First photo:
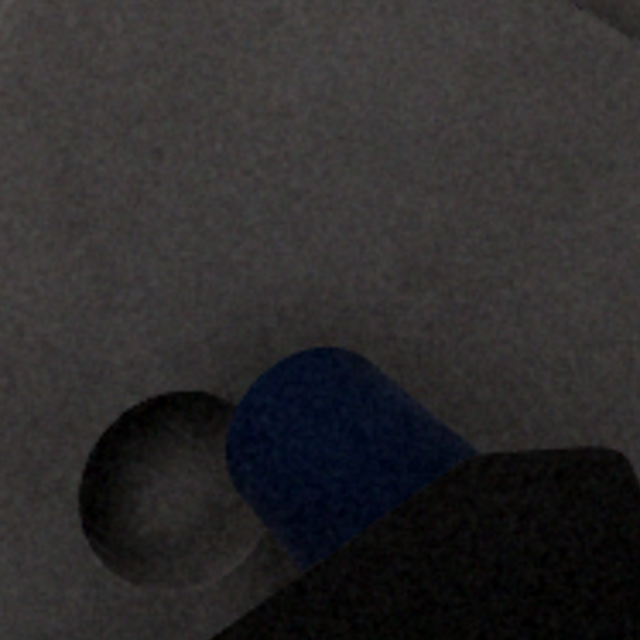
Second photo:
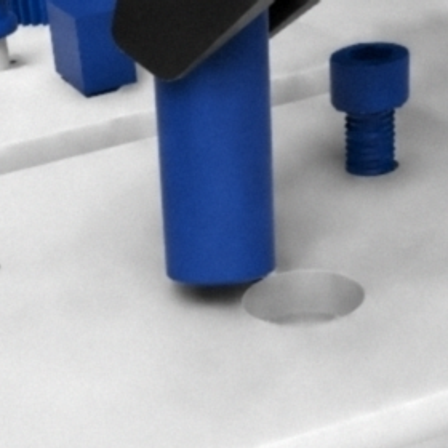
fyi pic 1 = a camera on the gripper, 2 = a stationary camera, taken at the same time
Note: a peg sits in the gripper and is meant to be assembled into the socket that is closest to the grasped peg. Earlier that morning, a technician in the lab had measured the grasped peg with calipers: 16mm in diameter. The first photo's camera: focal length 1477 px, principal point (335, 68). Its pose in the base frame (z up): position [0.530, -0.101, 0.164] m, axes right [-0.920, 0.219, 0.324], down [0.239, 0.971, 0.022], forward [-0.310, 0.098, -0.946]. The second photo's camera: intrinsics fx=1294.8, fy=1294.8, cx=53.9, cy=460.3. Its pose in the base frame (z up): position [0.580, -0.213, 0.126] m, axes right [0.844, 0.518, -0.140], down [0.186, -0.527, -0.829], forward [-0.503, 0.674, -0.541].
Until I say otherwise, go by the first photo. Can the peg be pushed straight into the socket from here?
No. Tilt the peg's back end 6.8° to the left and 10.5° toward the top of the picture, pivoting on its leading end. Move the peg 1.1 cm to the left and 0.5 cm toward the bottom of the picture. Then guide it straight in.
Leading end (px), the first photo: (310, 431)
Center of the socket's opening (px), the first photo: (180, 491)
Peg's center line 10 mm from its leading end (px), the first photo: (361, 483)
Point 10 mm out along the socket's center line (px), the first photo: (209, 528)
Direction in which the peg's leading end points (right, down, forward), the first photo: [-0.43, -0.20, 0.88]
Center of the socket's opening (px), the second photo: (302, 296)
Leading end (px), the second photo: (220, 272)
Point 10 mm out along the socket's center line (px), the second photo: (300, 231)
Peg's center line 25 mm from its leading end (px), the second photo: (212, 96)
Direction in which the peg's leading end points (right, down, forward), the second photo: [0.09, 0.93, 0.35]
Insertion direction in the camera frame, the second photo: [0.14, 0.83, 0.54]
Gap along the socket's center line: 0.3 cm
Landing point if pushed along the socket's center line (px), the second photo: (222, 294)
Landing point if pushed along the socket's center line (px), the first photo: (298, 421)
